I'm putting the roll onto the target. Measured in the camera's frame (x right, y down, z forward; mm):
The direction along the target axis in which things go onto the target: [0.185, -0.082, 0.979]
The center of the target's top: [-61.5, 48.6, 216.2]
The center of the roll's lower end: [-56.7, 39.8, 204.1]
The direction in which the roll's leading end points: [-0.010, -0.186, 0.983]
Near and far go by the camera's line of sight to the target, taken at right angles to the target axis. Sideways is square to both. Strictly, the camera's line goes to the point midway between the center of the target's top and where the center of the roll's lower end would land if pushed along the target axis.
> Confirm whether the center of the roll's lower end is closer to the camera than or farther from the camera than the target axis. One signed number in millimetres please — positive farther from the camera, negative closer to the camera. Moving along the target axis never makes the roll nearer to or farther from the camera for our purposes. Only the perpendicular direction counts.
-11.0
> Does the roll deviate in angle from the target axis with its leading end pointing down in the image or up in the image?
Up
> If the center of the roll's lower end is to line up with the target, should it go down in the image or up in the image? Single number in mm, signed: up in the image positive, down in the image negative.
-4.6
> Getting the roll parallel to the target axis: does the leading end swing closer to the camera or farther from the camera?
Closer
